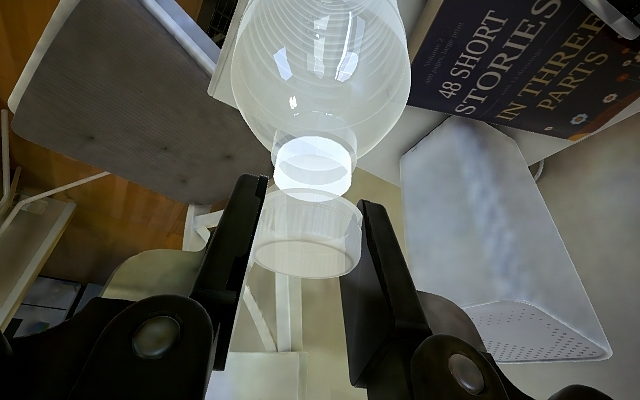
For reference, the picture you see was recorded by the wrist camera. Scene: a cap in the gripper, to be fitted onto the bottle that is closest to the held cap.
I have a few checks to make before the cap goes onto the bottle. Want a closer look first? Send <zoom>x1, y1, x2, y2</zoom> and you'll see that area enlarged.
<zoom>240, 130, 400, 290</zoom>
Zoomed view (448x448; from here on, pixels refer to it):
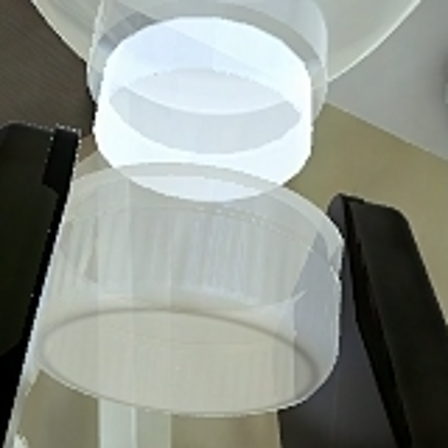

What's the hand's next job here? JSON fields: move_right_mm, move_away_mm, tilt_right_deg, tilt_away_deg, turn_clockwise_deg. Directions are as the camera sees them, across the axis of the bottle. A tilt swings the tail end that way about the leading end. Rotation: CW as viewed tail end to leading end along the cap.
{"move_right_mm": 0.1, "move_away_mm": 0.3, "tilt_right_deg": 1, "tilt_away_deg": 0, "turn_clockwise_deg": 0}
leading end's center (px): [191, 249]
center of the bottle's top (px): [202, 143]
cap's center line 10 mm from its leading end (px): [179, 352]
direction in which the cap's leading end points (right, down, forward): [0.08, -0.83, 0.54]
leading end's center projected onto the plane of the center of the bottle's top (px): [201, 141]
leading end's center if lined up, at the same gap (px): [192, 251]
